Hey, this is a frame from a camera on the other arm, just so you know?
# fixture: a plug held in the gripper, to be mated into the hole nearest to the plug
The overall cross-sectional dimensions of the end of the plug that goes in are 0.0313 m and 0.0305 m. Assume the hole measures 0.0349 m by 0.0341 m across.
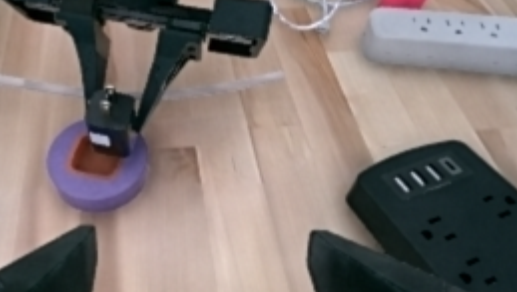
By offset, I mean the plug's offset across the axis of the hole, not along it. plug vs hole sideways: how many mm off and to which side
15 mm, right

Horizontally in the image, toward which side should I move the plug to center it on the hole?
The left.

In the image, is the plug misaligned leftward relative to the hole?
No

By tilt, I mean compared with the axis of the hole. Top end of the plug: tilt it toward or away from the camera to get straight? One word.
away

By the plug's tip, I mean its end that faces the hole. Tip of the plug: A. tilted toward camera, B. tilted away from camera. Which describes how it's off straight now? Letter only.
B

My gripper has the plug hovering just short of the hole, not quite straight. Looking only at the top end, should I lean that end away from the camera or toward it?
Away from the camera.

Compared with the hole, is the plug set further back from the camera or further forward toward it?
Further back

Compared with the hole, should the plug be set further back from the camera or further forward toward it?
Further forward
